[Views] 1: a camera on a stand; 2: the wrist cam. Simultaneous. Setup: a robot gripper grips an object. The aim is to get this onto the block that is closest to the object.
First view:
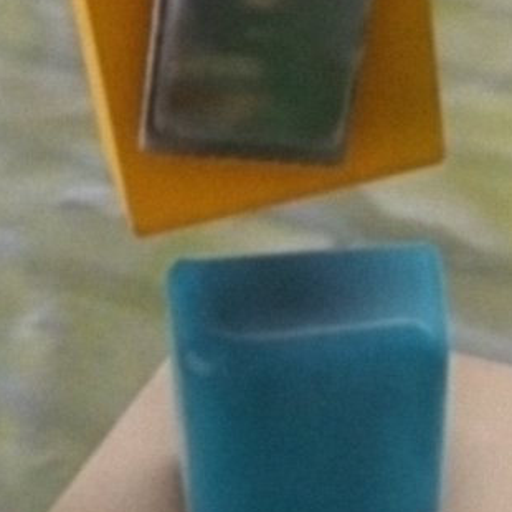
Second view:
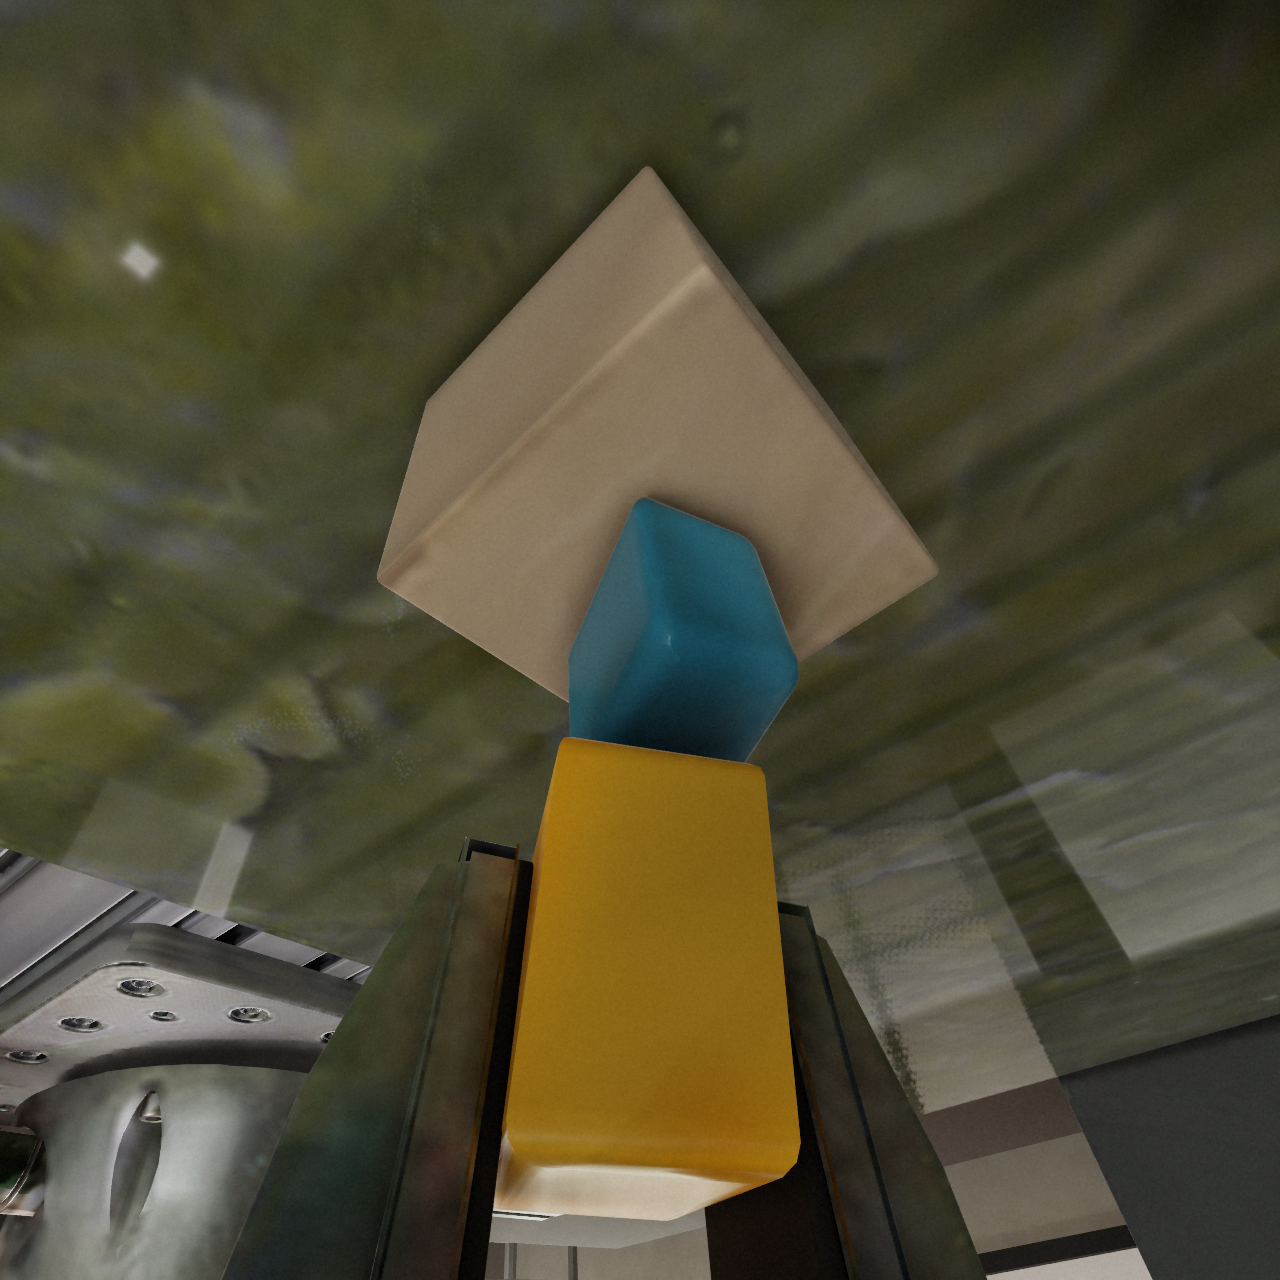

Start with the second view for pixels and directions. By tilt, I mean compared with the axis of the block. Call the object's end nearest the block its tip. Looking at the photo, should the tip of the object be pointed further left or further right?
It should be pointed further left.
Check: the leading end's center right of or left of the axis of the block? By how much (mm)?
left, 8 mm
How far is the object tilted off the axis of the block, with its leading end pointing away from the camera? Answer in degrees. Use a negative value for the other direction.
-3
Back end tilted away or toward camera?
away
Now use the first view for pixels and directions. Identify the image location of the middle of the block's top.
(311, 292)
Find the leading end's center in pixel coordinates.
(273, 169)
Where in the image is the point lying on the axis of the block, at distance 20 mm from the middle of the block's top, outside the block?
(309, 131)
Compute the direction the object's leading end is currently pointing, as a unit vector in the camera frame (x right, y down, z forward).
[0.10, 0.91, 0.40]
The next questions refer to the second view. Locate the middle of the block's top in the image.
(690, 741)
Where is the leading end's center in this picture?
(627, 828)
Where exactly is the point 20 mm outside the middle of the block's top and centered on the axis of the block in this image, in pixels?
(720, 899)
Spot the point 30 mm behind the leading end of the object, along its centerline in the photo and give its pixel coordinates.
(608, 1175)
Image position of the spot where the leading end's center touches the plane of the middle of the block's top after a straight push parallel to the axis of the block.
(619, 748)
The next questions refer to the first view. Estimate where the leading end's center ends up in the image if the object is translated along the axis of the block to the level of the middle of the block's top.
(276, 252)
